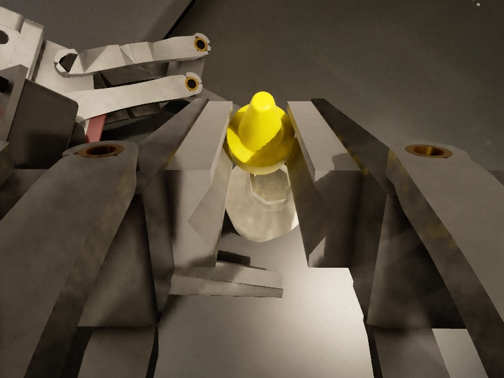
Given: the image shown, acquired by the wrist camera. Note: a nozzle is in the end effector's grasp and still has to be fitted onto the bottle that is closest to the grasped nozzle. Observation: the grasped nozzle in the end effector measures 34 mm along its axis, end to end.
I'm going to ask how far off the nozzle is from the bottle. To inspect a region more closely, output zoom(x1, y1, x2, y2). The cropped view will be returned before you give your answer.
zoom(210, 80, 380, 250)
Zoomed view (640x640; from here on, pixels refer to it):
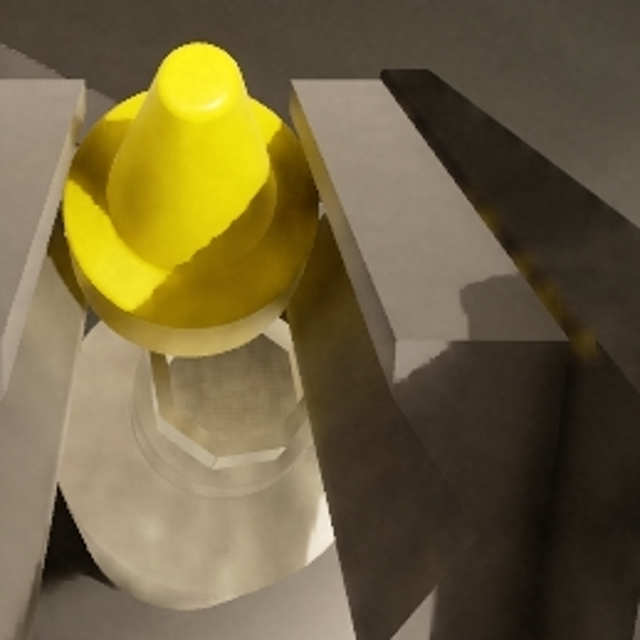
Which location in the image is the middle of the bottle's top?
(237, 369)
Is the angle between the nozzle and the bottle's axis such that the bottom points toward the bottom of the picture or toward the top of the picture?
Down
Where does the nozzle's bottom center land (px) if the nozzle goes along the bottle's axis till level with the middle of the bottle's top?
(187, 250)
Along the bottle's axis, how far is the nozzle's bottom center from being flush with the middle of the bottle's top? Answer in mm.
Can't tell exactly when looking along the axis: probably 0 to 8 mm. A side view would help.
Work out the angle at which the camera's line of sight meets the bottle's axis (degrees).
11°
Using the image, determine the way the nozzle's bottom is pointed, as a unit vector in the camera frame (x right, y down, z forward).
[0.00, 0.19, 0.98]
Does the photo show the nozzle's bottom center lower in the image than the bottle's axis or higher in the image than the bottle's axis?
Higher
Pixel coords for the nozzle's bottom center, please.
(188, 245)
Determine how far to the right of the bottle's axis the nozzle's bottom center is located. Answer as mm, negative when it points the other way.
-4.2
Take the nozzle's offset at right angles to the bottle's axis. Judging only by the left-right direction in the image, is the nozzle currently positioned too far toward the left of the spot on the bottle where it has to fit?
Yes
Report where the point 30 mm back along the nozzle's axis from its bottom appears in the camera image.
(197, 104)
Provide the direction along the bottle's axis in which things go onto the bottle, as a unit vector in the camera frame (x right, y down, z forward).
[-0.02, 0.15, 0.99]
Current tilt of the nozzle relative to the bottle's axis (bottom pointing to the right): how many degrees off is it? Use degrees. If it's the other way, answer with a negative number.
+1
